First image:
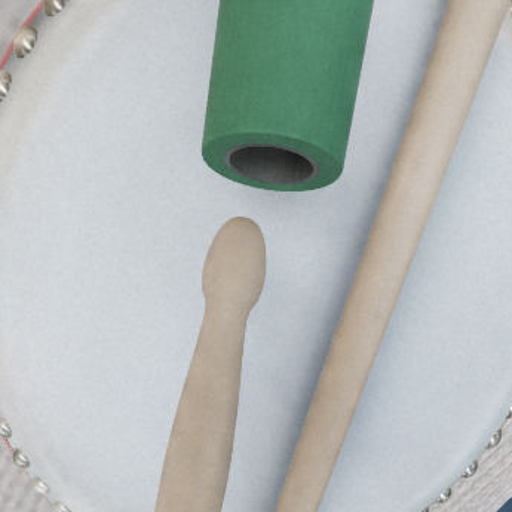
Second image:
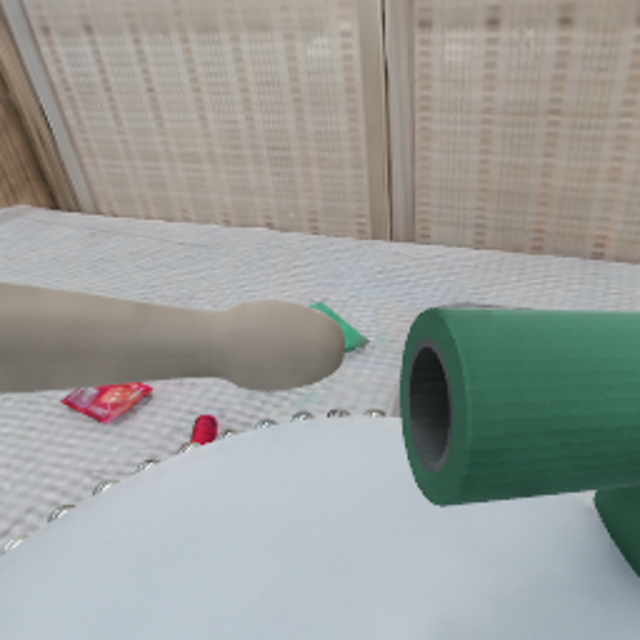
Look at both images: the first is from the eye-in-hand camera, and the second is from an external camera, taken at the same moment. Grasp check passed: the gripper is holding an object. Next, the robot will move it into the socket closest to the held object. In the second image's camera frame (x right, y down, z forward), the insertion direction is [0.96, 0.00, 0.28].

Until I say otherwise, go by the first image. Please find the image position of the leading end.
[244, 218]

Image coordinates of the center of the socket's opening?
[271, 165]

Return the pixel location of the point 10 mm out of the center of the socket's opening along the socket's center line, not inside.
[263, 217]

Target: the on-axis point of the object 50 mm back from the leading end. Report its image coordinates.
[198, 458]

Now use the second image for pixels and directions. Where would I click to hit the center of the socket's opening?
[427, 404]

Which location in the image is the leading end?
[344, 347]

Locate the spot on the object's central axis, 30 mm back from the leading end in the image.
[126, 341]

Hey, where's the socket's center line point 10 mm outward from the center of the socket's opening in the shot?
[365, 407]

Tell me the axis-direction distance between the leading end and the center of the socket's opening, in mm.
13.1 mm

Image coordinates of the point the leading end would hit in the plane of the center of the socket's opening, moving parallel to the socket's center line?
[426, 346]

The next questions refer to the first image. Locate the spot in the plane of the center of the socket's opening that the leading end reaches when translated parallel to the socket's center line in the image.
[255, 146]

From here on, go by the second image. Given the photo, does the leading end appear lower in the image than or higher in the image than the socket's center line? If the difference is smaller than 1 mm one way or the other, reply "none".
higher

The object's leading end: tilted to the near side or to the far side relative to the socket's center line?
near side

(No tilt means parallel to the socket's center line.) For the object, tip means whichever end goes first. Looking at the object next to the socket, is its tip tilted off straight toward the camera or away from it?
Its tip is tilted off toward the camera.
